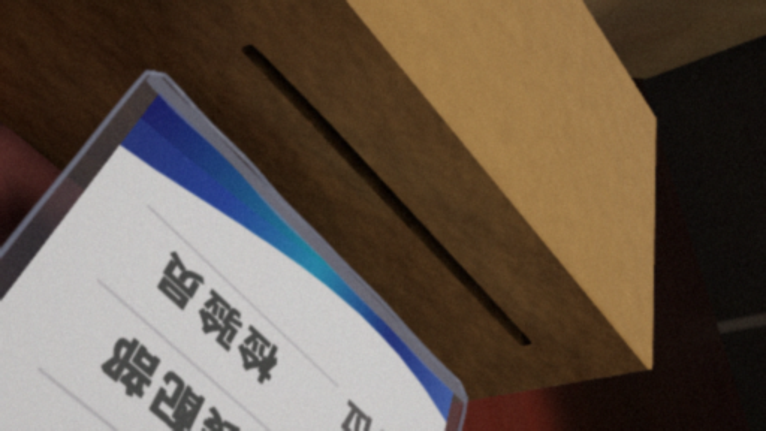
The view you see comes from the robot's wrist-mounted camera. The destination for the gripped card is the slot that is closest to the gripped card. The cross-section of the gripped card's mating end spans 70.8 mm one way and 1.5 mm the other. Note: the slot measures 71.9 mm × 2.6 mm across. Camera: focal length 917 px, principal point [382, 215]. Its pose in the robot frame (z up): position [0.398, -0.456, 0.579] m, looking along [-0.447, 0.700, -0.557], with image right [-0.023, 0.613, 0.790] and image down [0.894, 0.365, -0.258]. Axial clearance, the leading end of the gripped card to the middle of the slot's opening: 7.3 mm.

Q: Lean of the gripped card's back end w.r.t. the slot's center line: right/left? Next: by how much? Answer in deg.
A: Left, 4°
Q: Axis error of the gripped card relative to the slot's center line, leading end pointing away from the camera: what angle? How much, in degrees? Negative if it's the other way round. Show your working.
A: Leading end at [327, 243]
20 mm back along its center line: [283, 346]
If it were straight, that would be at [291, 361]
The difference has a component of 10.3 px toward the camera
At about 3.82 px/mm, that's 10.3 / 3.82 = 2.7 mm
Its back end leans asin(2.7 / 20) = 8° that way, so its leading end points away from the camera
So: +8
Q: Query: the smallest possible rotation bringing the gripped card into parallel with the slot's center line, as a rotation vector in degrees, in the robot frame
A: [1, 3, 8]
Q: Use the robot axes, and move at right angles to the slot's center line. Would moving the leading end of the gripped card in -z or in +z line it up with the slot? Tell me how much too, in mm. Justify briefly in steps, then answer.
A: Move right ≈ 10.3 mm, along [0.21, 0.70, 0.69]
Move away from the camera ≈ -1.8 mm, along [0.20, 0.66, -0.73]
z: 10.3 × 0.69 + -1.8 × -0.73 = 8.4 mm
So: +z, 8.4 mm
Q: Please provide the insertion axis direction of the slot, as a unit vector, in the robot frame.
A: [-0.96, 0.29, 0.00]
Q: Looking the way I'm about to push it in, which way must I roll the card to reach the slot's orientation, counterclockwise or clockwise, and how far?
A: Clockwise, 5°.
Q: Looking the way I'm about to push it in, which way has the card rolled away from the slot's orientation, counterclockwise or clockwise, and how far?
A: Counterclockwise, 5°.
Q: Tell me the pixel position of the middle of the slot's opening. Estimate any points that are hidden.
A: [407, 216]
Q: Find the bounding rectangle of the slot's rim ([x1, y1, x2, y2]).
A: [243, 47, 529, 344]
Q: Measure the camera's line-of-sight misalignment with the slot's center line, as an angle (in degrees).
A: 51°
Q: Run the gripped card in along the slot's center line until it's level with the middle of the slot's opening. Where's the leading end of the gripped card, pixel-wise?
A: [338, 205]
